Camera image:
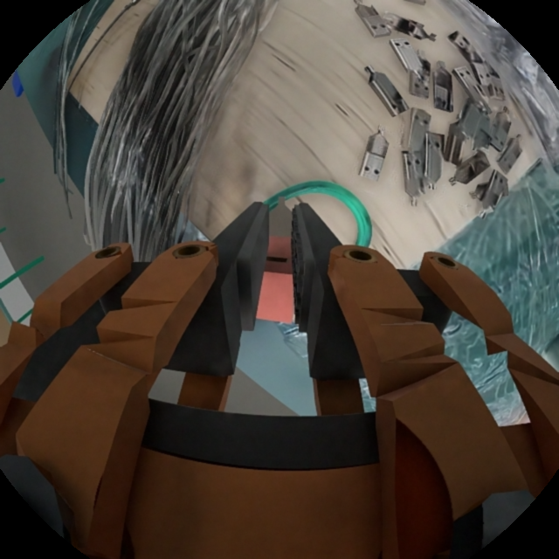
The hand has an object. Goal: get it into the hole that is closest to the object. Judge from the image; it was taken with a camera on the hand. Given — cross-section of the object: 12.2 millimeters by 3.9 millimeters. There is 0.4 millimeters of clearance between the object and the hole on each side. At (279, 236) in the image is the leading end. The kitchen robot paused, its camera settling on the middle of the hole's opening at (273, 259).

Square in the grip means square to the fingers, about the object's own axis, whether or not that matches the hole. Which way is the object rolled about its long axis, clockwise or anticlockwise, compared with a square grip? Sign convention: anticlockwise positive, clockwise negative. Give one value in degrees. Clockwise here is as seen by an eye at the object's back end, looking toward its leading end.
-11
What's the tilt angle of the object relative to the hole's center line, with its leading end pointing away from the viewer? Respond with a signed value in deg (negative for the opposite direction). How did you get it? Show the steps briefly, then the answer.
Leading end at (279, 236)
10 mm back along its center line: (280, 215)
If it were straight, that would be at (280, 215)
The difference has a component of 1.5 px away from the viewer
At about 0.52 px/mm, that's 1.5 / 0.52 = 2.9 mm
Its back end leans asin(2.9 / 10) = 17° that way, so its leading end points toward the viewer
Answer: -17
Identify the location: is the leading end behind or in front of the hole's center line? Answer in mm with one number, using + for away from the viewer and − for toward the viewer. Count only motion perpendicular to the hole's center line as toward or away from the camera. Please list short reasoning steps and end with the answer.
Leading end at (279, 236), hole at (273, 259)
Gap along the axis ≈ 11.5 mm
Pushed straight in, it lands at (279, 258)
Its miss has a component of 0.2 px away from the viewer
Scale that way ≈ 0.86 px/mm
Offset = 0.2 / 0.86 = 0.2 mm
Answer: 0.2
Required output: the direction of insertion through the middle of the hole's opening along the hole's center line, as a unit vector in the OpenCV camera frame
[-0.01, 0.87, 0.49]
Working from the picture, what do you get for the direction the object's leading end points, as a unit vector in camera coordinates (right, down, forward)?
[-0.03, 0.98, 0.21]
